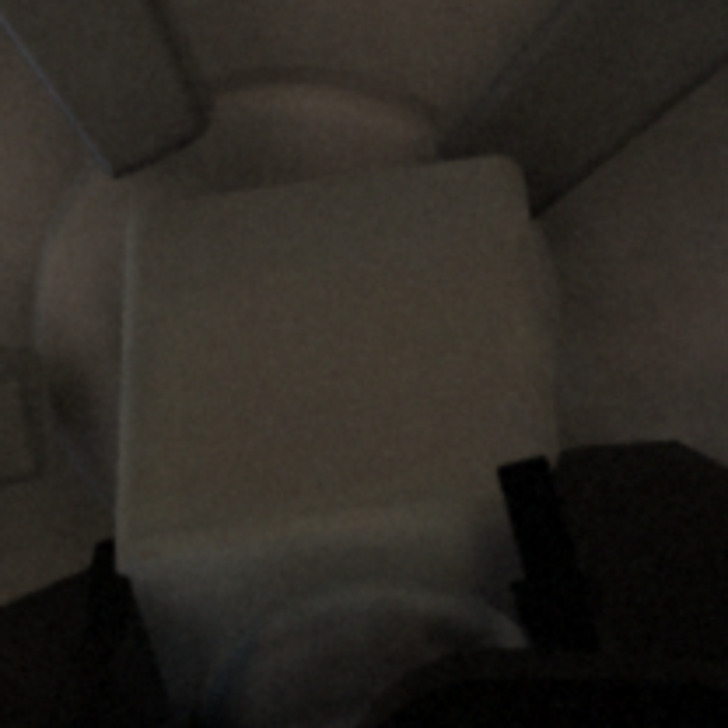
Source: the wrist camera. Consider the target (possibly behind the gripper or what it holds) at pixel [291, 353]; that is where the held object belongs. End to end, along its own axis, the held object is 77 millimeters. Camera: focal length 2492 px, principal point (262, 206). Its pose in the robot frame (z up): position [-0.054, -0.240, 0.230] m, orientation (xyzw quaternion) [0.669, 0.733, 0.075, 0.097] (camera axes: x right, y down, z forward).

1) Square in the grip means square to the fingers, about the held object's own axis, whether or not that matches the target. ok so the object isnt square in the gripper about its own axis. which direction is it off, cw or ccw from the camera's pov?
cw
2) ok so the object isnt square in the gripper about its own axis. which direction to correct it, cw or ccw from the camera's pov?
ccw
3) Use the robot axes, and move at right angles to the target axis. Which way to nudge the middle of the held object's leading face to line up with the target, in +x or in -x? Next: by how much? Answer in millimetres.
+x, 4.1 mm
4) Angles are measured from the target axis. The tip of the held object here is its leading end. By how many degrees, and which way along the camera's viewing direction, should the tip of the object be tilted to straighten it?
8° away from the camera
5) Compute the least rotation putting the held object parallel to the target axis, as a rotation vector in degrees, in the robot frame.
[2, -8, 0]
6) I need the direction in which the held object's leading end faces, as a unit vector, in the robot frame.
[-0.14, -0.04, -0.99]
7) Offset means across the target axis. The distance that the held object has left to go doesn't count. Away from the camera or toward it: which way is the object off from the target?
toward
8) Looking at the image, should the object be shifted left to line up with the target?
Yes
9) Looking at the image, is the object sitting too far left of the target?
No
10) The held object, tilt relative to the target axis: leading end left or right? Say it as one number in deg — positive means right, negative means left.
-2
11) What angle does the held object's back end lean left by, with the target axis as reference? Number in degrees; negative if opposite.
-2
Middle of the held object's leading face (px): (349, 357)
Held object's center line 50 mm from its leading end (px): (365, 676)
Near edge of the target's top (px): (304, 162)
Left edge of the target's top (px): (96, 340)
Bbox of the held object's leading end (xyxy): [122, 148, 565, 551]
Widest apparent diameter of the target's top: 391 px
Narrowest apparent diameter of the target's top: 367 px
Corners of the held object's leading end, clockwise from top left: (122, 205), (520, 148), (565, 501), (188, 551)
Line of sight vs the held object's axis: 25°
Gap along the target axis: 12.5 mm
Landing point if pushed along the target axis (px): (350, 315)
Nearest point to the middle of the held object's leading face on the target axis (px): (287, 396)
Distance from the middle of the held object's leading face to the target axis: 6.4 mm
